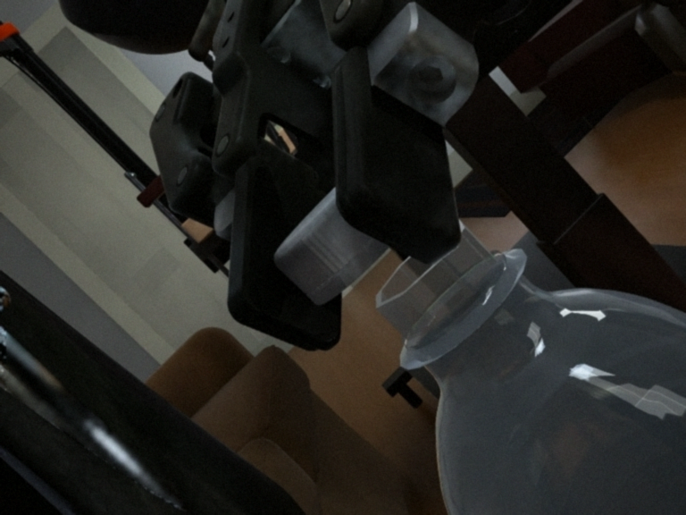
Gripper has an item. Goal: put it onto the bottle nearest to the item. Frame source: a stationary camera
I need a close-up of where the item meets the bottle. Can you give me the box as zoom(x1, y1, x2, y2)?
zoom(290, 150, 550, 410)
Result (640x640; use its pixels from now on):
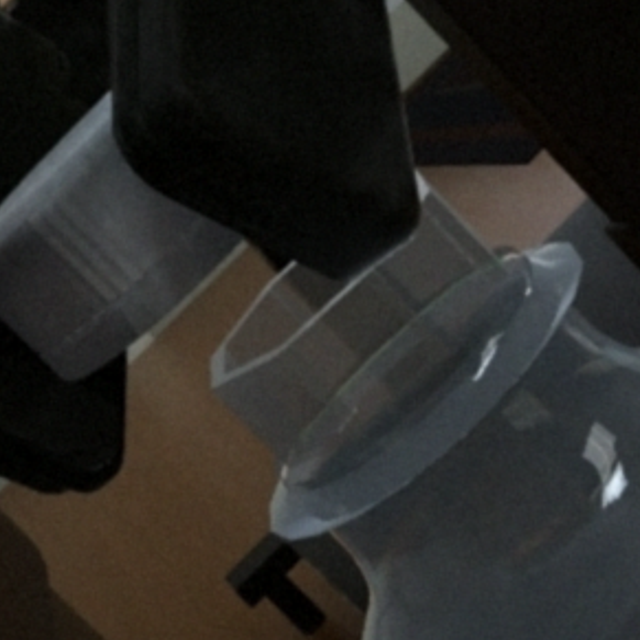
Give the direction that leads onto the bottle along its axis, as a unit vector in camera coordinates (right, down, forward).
[0.69, 0.71, 0.13]
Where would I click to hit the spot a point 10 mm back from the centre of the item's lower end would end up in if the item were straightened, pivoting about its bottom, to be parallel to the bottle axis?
[105, 149]
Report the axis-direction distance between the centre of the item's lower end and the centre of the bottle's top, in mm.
8
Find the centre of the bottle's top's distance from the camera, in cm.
13.9 cm
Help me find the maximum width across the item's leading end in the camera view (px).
381
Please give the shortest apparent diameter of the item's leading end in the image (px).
55
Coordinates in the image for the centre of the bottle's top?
[315, 277]
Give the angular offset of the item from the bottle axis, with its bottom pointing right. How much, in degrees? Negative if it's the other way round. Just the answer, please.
1
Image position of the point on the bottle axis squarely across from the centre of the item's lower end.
[243, 202]
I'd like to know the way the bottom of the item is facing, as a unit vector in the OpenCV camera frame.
[0.71, 0.69, 0.12]
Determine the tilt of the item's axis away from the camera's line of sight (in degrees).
82
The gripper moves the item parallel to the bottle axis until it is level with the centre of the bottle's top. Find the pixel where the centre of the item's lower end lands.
[269, 319]
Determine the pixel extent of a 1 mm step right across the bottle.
13.3
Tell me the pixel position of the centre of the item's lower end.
[197, 244]
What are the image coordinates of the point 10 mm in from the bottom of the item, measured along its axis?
[103, 151]
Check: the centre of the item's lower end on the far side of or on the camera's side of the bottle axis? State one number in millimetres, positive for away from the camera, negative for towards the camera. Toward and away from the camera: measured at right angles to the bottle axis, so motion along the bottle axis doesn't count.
1
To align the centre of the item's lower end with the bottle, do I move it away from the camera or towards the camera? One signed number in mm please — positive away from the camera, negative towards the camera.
-1
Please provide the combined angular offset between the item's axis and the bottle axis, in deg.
1
